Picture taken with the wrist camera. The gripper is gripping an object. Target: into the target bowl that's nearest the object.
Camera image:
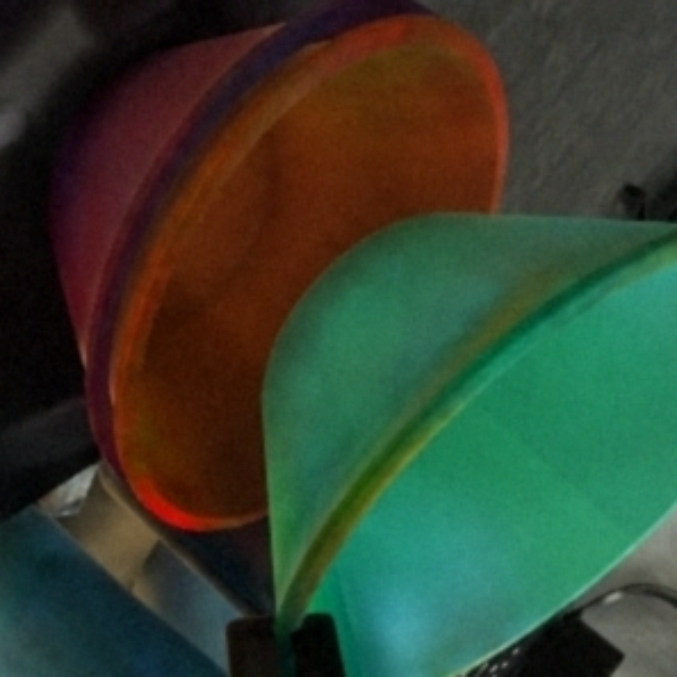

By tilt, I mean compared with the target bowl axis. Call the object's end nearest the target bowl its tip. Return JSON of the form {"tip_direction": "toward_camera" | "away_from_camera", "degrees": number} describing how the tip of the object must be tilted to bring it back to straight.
{"tip_direction": "toward_camera", "degrees": 10.9}
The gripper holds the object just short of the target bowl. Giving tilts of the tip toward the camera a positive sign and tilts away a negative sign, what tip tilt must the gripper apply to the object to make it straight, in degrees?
+10.9°
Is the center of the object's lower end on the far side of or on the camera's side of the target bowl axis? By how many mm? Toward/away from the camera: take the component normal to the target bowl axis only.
camera's side, 0.2 mm
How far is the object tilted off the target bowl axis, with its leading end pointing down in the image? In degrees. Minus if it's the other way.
-8.8
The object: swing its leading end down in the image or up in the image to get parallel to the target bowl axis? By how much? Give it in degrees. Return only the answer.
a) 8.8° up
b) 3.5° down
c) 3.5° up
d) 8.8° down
d
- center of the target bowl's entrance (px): (337, 320)
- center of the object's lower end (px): (383, 345)
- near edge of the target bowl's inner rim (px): (196, 220)
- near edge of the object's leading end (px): (305, 282)
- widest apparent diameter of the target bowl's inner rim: 528 px
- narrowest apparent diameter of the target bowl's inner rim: 264 px
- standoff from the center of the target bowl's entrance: 13.3 mm
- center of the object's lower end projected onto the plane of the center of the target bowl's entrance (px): (340, 314)
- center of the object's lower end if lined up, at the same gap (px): (380, 351)
